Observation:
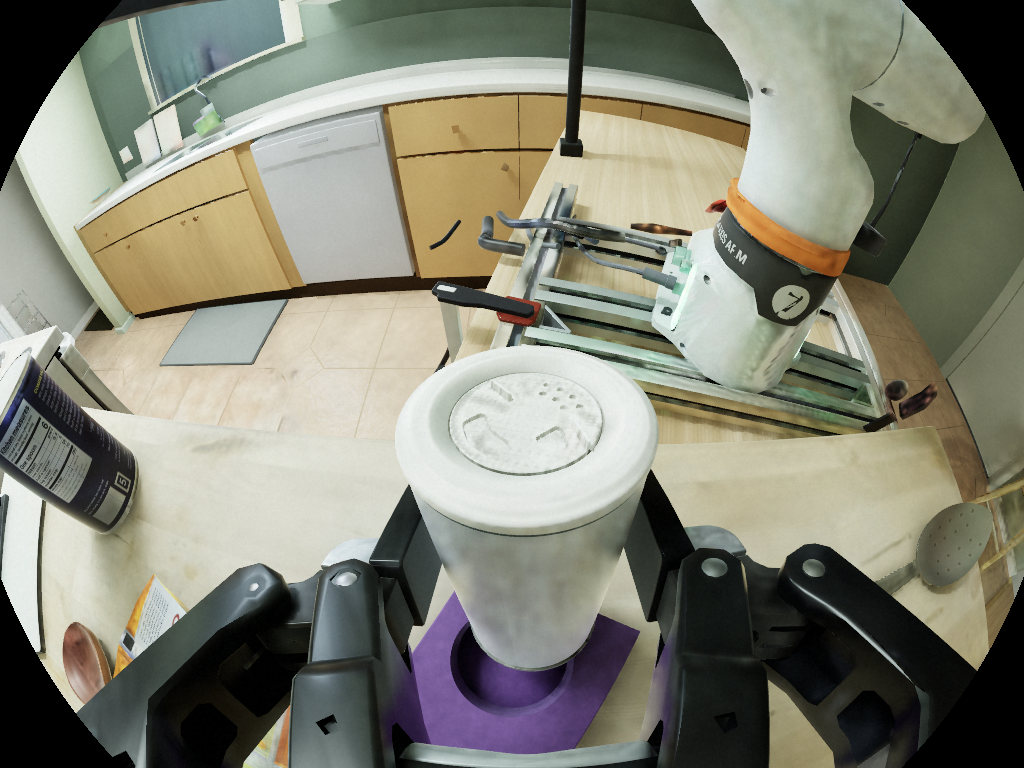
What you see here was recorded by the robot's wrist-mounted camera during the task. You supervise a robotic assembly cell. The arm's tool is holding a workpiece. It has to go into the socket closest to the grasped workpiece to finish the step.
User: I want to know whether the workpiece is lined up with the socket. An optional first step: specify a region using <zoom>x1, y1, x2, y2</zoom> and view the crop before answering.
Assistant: <zoom>200, 268, 700, 768</zoom>
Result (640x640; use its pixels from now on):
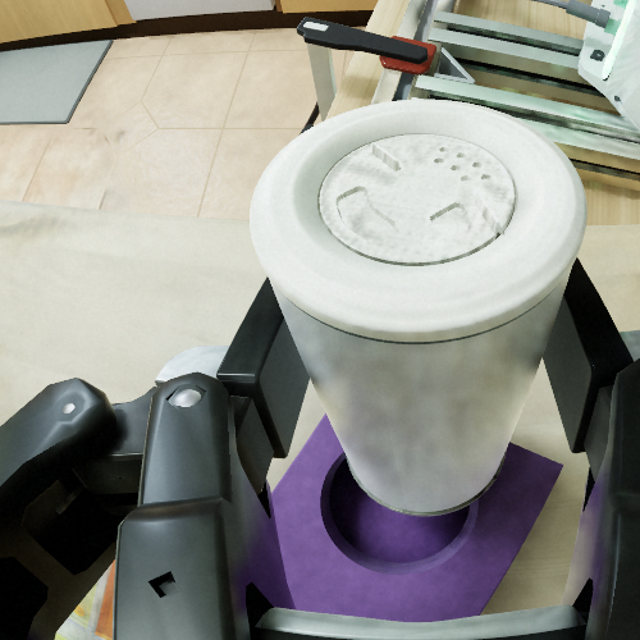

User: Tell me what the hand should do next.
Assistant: Tilt the workpiece's back end 3° right and 17° down in the image, pivoting on its leading end. Move the workpiece 8.6 mm left and 21.8 mm down in the image. Then guide it straight in.

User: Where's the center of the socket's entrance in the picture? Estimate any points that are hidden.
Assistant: [399, 504]

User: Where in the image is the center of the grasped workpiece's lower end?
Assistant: [425, 441]

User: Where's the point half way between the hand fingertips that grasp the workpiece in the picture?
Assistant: [422, 286]

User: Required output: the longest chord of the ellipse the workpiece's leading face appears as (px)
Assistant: 160 px

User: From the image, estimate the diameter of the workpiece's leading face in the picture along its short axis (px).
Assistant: 141 px

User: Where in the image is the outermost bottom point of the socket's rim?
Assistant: [399, 574]

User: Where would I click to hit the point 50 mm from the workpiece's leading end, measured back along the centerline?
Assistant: [423, 373]

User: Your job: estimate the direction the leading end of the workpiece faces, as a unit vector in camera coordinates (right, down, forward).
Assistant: [0.05, 0.81, 0.58]

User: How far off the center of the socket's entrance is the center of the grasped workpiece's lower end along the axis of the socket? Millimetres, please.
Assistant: Hard to tell when looking along the axis: roughly 3 to 21 mm. A side view would settle it.

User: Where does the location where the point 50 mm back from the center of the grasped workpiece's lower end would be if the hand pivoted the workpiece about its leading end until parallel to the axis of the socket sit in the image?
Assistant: [435, 433]
